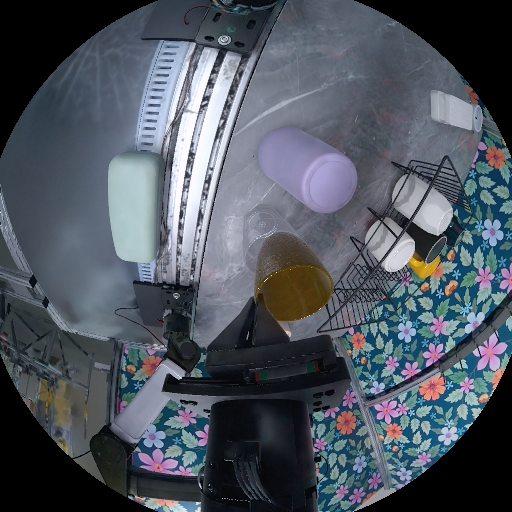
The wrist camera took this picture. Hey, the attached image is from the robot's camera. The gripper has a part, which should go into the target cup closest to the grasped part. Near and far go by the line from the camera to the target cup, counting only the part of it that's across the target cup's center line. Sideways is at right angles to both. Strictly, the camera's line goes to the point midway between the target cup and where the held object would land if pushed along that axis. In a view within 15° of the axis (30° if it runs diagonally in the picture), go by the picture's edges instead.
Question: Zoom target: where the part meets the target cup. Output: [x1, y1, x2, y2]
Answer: [180, 150, 350, 320]
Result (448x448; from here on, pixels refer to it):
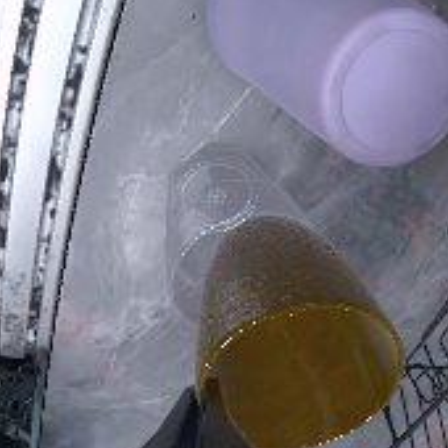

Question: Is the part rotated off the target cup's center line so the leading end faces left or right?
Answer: Right

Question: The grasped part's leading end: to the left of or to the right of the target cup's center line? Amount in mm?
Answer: 10.9 mm right

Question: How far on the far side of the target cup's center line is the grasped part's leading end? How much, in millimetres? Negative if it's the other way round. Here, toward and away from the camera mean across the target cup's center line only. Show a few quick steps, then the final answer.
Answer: Leading end at [266, 260], target cup at [250, 280]
Gap along the axis ≈ 10.6 mm
Pushed straight in, it lands at [260, 246]
Its miss has a component of 27.8 px to the near side
Scale that way ≈ 1.49 px/mm
Offset = 27.8 / 1.49 = 18.7 mm
Final answer: -18.7

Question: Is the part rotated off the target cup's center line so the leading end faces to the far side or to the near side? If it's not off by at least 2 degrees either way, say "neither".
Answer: Far side

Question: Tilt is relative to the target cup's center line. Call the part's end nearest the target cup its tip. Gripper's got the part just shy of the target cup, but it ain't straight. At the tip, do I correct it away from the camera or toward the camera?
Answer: Toward
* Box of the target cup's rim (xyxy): [173, 216, 322, 333]
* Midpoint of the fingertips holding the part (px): [205, 398]
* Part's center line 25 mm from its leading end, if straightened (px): [282, 297]
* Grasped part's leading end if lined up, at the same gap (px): [255, 294]
